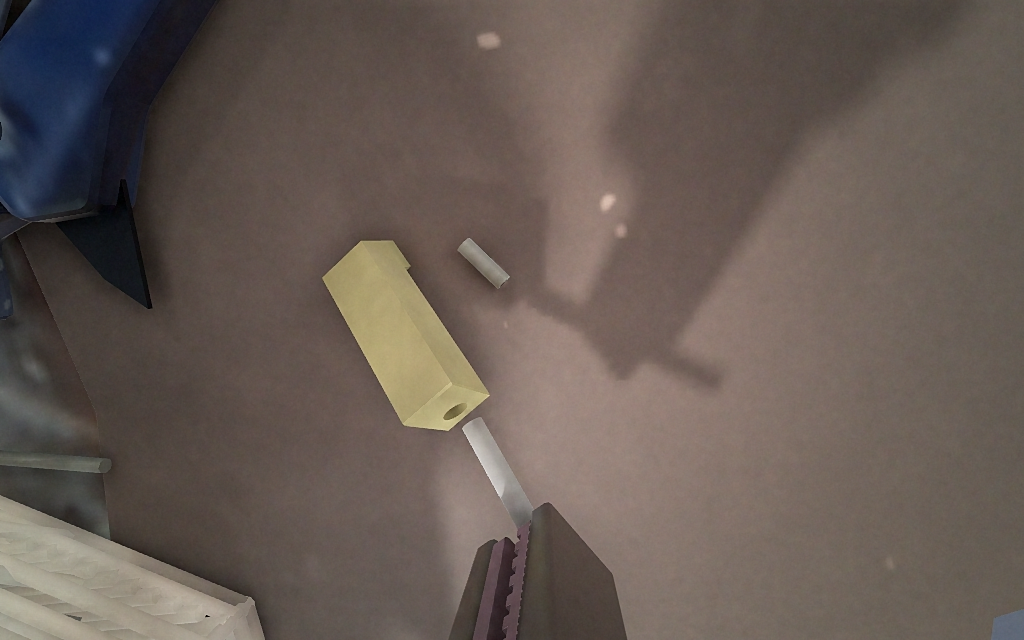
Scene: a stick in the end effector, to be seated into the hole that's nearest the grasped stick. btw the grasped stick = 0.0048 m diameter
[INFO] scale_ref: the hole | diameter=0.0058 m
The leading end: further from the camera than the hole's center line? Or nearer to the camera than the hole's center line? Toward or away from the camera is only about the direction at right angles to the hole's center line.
further
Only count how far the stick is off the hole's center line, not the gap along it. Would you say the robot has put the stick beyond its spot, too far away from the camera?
Yes
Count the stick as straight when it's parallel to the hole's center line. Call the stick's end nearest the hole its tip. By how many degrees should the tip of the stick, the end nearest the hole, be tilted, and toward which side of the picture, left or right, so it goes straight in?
3° to the left
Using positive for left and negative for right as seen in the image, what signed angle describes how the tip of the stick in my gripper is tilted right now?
-3°
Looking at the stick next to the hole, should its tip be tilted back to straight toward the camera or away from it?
Its tip should be tilted back away from the camera.
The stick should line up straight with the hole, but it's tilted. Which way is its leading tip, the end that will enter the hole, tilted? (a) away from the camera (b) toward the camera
b
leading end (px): (471, 423)
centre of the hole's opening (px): (455, 411)
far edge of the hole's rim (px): (458, 415)
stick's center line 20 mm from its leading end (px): (519, 507)
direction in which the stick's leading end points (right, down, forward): [-0.51, -0.78, 0.36]
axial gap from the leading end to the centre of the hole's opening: 3 mm
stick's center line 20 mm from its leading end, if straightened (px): (523, 504)
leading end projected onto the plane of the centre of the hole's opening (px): (466, 413)
